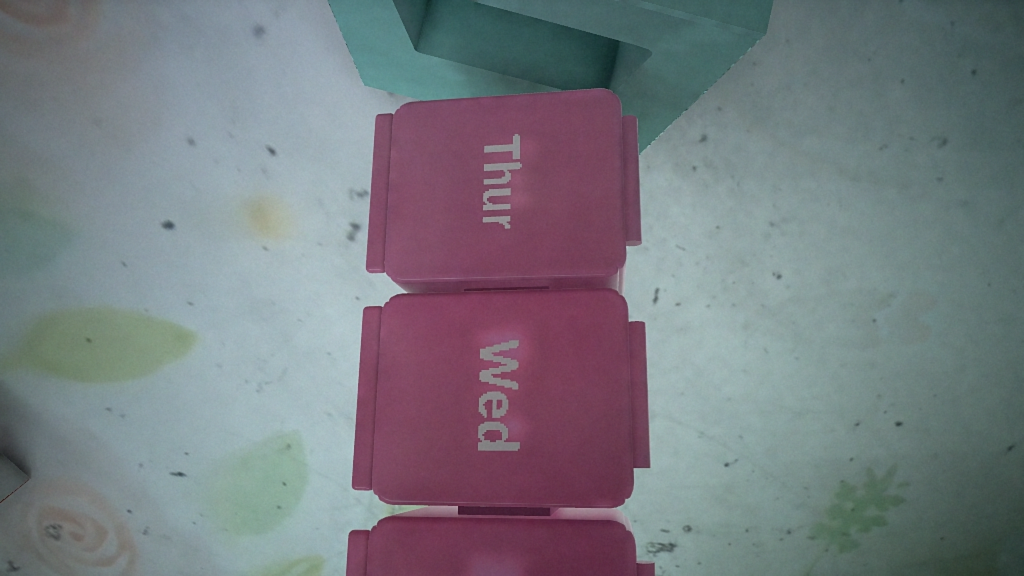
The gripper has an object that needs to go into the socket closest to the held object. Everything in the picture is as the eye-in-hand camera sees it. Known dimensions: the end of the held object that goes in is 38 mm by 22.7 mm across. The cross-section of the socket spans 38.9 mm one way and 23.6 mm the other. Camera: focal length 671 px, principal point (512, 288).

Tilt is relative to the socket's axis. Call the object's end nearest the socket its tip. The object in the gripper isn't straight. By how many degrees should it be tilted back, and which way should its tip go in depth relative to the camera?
12°, tip toward the camera

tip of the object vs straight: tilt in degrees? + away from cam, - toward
+12°

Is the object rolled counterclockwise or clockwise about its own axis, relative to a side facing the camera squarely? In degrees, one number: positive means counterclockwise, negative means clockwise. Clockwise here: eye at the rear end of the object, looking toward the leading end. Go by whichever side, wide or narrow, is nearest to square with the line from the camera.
8

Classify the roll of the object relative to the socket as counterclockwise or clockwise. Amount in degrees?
Counterclockwise, 14°

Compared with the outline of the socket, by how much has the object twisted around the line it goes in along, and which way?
Anticlockwise, 14°.

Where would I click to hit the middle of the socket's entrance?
(514, 48)

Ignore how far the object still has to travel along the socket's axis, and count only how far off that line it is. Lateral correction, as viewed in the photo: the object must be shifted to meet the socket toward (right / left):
Left

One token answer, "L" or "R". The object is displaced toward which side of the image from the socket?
R

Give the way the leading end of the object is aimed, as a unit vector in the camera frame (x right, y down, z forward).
[0.01, -0.97, 0.25]

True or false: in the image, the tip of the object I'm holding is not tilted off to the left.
False

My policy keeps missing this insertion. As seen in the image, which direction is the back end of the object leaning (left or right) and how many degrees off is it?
Right, 12 degrees

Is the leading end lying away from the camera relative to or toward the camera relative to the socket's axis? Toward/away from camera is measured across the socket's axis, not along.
Away

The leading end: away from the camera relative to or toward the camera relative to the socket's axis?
Away

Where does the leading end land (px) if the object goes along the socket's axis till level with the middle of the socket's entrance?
(531, 60)

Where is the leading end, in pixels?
(514, 129)
